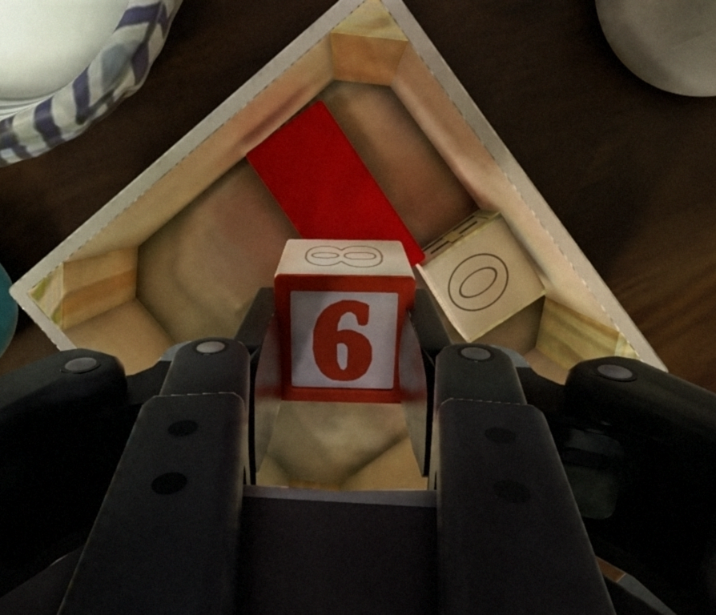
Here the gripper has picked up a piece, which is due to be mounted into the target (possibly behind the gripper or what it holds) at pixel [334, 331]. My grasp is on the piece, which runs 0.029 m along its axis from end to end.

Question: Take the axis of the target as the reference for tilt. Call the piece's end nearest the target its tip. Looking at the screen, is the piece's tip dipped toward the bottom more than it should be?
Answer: No
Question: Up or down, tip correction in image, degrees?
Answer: Down 10°
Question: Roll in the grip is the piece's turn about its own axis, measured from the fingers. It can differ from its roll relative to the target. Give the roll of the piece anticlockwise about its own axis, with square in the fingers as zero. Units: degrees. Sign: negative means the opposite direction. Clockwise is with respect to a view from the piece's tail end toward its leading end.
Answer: 0
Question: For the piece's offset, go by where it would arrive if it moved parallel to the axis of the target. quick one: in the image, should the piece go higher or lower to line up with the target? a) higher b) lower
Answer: b
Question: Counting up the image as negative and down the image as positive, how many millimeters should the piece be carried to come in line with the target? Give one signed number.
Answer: +12.2 mm
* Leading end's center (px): (343, 294)
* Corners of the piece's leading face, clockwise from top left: (286, 238), (401, 239), (395, 346), (288, 344)
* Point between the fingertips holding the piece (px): (343, 326)
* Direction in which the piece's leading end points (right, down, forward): [0.05, -0.36, 0.93]
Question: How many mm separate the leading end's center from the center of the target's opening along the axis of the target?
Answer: Unclear from nearly end-on: probably 3 to 20 mm. A look from the side would settle it.
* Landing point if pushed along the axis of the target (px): (343, 288)
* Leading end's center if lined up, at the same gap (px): (334, 340)
